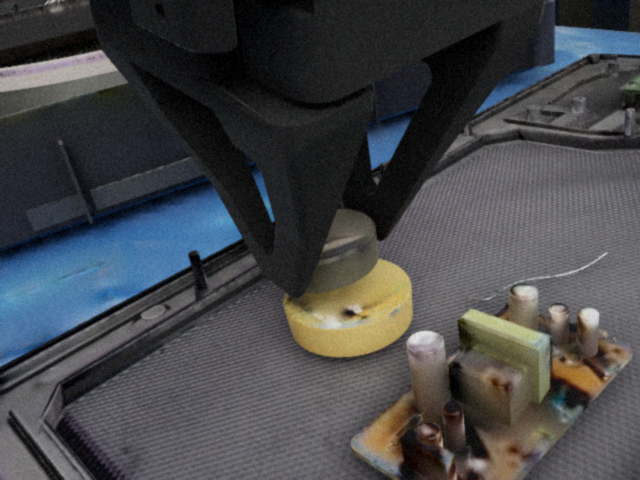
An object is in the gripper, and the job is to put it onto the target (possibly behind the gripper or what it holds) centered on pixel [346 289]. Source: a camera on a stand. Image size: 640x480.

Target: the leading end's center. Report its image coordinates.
[327, 263]
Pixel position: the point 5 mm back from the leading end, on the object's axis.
[323, 249]
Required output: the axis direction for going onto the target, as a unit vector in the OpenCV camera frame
[0.17, 0.87, 0.47]
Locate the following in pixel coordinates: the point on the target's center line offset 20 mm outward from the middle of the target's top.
[335, 231]
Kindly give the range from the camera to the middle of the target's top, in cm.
19.4 cm
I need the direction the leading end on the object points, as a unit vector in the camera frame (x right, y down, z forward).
[0.22, 0.86, 0.45]
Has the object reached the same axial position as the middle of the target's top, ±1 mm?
no
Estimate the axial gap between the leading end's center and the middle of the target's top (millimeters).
9
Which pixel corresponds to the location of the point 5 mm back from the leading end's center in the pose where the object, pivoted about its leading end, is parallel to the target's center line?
[324, 249]
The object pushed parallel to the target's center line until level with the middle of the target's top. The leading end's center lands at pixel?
[332, 290]
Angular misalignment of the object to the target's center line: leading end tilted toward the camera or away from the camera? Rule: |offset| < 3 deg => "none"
none
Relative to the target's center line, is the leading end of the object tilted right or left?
right
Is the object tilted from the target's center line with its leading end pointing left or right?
right
